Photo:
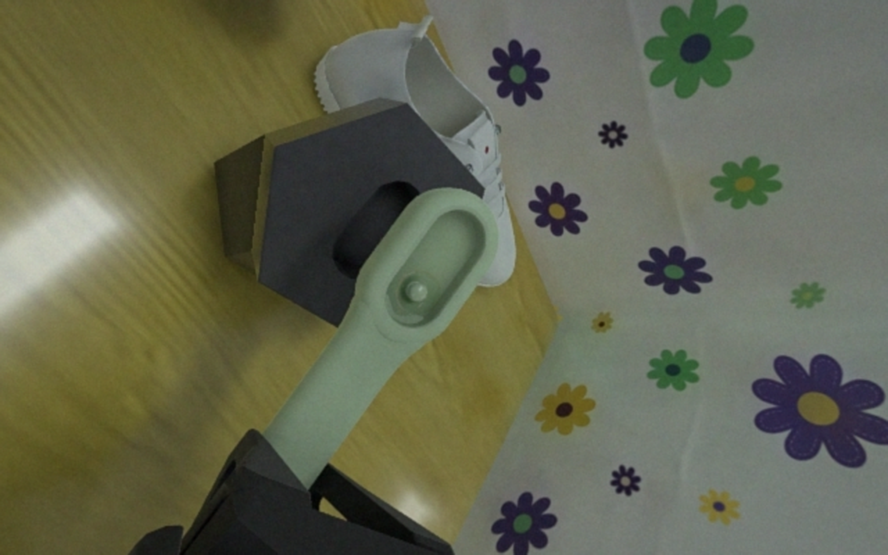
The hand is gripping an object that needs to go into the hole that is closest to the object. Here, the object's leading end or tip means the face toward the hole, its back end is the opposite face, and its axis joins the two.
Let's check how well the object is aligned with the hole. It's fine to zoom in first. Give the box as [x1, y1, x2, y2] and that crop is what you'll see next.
[290, 110, 510, 330]
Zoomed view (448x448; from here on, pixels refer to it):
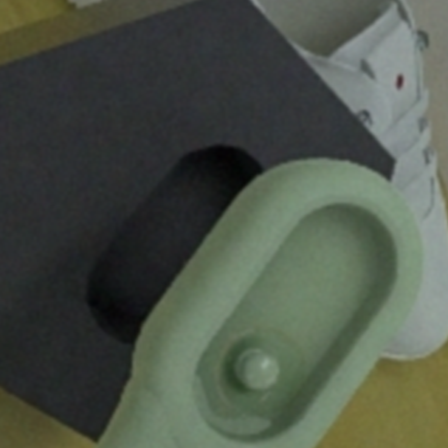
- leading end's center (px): (237, 293)
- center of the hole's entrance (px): (183, 249)
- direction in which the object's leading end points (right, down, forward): [-0.35, -0.20, 0.92]
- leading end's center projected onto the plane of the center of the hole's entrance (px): (198, 255)

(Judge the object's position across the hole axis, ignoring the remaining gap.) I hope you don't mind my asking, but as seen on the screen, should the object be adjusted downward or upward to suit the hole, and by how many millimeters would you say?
Upward, 2.3 mm

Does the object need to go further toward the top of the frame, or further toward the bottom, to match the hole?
Further toward the top

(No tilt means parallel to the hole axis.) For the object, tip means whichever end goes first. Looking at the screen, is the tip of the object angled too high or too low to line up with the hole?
Too low

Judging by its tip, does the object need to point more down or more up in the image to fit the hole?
up

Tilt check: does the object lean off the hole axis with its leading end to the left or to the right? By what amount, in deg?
4.1° right

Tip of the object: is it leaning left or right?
Right.
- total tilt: 13.8°
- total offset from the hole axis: 4.4 mm
